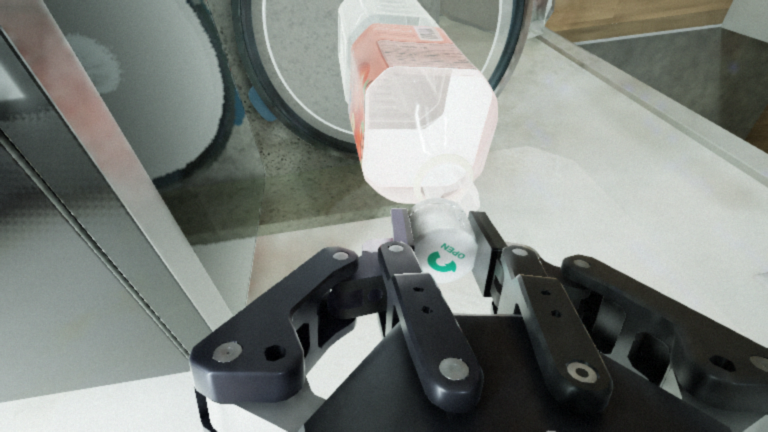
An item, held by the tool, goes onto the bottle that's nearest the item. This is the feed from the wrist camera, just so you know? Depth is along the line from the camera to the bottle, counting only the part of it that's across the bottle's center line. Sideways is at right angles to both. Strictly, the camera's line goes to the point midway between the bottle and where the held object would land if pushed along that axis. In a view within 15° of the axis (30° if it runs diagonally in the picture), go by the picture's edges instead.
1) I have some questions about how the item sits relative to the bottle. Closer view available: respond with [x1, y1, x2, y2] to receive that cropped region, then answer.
[310, 130, 490, 310]
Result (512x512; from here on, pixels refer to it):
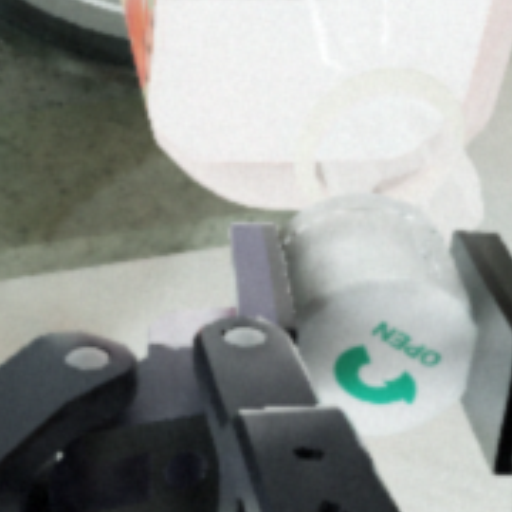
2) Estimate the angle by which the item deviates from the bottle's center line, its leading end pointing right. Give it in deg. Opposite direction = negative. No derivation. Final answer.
3
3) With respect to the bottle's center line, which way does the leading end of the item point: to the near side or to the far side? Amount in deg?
Far side, 11 deg
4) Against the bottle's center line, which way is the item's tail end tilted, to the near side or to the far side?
Near side
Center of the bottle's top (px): (414,218)
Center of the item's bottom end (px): (353,274)
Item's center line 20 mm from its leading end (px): (370,349)
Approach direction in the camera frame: [-0.14, -0.65, 0.74]
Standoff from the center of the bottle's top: 0.96 cm
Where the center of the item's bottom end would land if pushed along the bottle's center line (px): (339,237)
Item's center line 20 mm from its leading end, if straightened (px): (385,364)
